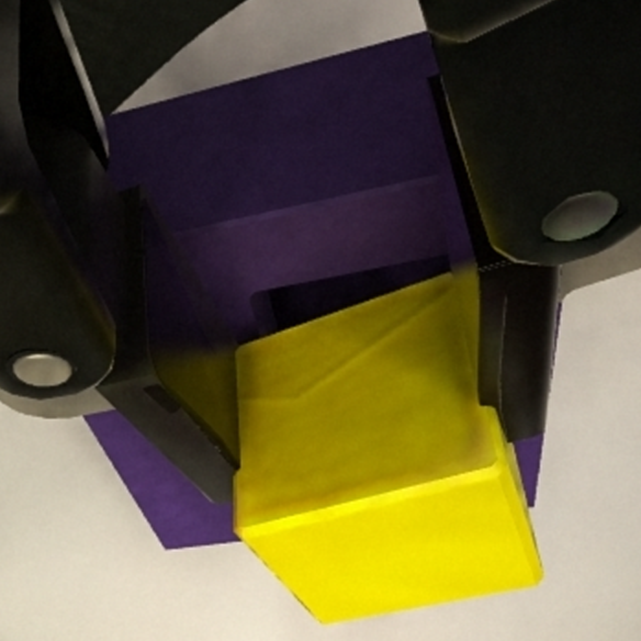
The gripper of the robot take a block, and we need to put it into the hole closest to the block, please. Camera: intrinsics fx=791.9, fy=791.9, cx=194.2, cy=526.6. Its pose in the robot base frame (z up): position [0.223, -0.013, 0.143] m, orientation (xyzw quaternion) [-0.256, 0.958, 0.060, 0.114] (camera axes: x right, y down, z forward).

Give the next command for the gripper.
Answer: Turn the block 12 deg clockwise, as seen from its tail end. Shift the block 1.5 mm right. Then slide it straight in.
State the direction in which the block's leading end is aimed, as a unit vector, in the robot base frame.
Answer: [0.51, -0.66, -0.56]
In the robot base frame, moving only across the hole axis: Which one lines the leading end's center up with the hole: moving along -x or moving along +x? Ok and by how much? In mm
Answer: -x, 1.3 mm
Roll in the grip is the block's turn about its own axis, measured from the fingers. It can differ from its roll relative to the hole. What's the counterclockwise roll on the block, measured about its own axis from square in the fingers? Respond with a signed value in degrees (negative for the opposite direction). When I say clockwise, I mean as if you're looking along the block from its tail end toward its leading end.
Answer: 7
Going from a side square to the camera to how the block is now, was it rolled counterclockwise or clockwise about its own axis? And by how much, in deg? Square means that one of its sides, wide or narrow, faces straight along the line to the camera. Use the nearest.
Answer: counterclockwise, 13 deg
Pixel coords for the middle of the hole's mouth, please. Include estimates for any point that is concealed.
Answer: (379, 350)
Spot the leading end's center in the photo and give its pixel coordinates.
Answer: (371, 374)
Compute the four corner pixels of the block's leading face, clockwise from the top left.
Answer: (230, 344), (460, 263), (502, 401), (305, 455)
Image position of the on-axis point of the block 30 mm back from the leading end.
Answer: (393, 563)
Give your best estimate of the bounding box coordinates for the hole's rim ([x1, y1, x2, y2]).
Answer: [247, 243, 502, 430]
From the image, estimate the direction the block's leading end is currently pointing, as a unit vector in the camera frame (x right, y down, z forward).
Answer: [0.03, -0.85, 0.52]
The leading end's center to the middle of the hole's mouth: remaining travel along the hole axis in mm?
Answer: 4.6 mm
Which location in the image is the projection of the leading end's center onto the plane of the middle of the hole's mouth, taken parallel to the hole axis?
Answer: (368, 350)
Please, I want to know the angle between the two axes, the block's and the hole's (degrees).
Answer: 1 deg
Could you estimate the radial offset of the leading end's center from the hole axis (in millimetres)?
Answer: 1.6 mm
